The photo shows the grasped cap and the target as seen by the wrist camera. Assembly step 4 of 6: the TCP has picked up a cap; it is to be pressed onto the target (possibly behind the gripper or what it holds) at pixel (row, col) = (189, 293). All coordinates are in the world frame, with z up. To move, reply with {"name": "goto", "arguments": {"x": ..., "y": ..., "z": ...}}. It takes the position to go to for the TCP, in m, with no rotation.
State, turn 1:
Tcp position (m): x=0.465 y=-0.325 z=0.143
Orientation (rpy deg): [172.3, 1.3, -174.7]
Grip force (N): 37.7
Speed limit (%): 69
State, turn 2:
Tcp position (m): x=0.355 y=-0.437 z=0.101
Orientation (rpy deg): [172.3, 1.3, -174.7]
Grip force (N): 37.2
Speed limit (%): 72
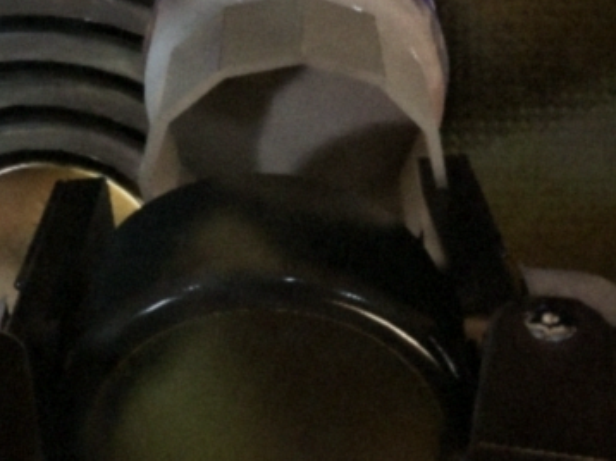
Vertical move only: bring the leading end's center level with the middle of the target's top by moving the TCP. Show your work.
Now at x=0.355 y=-0.437 z=0.101
Move by x=0.000 y=0.000 z=-0.011
x: 0.355 + 0.000 = 0.355
y: -0.437 + 0.000 = -0.437
z: 0.101 - 0.011 = 0.090
Answer: {"name": "goto", "arguments": {"x": 0.355, "y": -0.437, "z": 0.090}}
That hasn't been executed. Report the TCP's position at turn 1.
x=0.465 y=-0.325 z=0.143
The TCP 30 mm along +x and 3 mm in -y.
{"name": "goto", "arguments": {"x": 0.385, "y": -0.440, "z": 0.101}}
